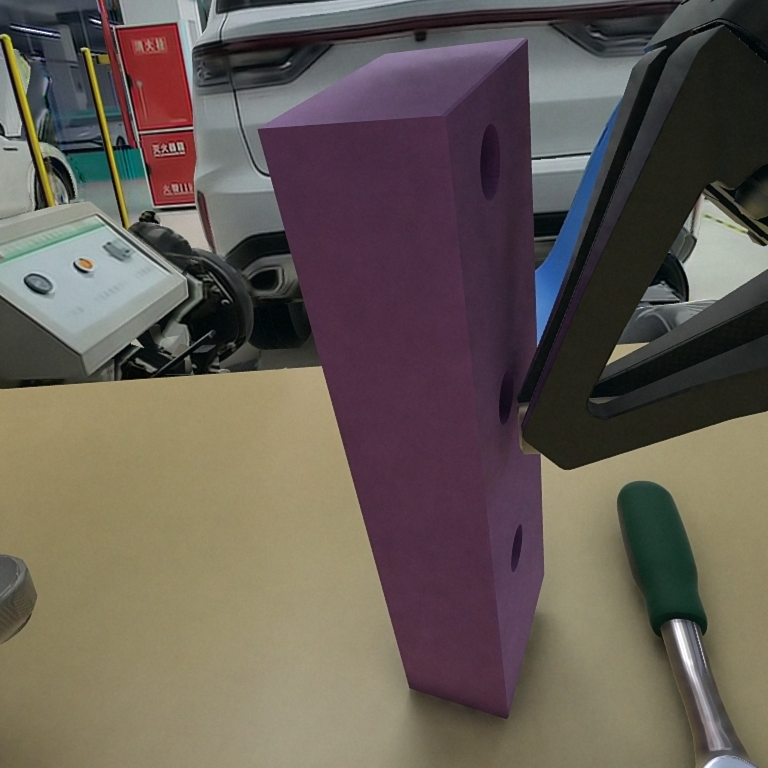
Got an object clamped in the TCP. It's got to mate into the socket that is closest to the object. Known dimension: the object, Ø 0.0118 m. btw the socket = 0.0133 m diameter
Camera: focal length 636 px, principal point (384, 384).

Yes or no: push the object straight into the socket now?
No. Tilt the object's rear end 11° toward the bottom of the picture and 9° to the near side, pivoting on its leading end. Move the object 7 mm toward the top of the picture and 3 mm to the near side. Then slide it straight in.
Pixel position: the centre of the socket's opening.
(506, 396)
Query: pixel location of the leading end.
(519, 428)
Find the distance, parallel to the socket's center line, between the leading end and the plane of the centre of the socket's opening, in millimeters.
3 mm
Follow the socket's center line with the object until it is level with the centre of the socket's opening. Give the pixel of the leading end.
(506, 427)
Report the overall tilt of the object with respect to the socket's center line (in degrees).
14
